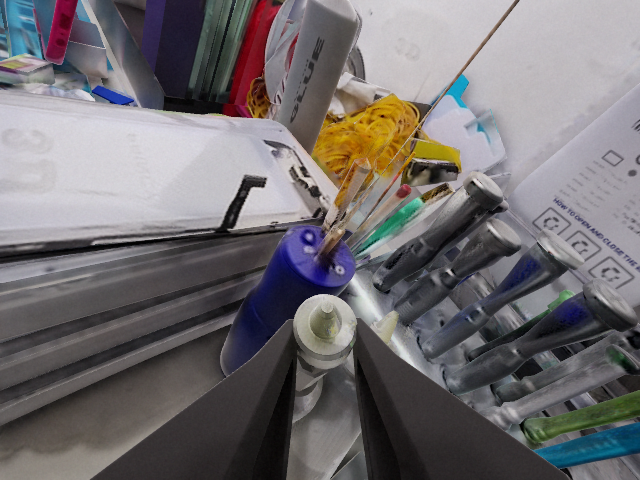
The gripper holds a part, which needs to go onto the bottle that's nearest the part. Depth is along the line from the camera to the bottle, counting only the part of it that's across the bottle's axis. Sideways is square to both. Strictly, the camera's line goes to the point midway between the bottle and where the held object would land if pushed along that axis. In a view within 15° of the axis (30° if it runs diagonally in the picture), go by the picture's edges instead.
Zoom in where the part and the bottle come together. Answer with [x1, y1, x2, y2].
[240, 240, 410, 410]
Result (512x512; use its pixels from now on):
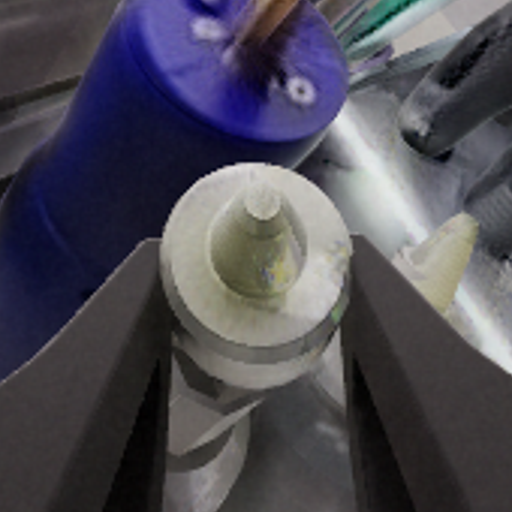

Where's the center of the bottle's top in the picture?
(219, 349)

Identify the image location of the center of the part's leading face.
(251, 299)

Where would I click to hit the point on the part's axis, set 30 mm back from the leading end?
(253, 226)

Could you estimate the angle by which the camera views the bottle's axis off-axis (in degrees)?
32°

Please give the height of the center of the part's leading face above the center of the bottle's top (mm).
16.0 mm

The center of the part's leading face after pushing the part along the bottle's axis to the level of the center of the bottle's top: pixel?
(205, 345)

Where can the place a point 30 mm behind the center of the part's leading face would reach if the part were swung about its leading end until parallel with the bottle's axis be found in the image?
(364, 186)

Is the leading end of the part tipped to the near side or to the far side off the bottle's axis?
far side

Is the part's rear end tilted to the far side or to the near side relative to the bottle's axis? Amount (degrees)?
near side, 25°

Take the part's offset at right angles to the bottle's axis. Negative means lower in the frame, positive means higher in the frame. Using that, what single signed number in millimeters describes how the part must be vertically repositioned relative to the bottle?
-1.8 mm

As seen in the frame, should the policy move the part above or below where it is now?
Below

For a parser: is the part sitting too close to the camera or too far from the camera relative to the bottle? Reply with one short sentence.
It is too close to the camera.

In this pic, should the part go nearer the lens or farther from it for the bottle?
Farther
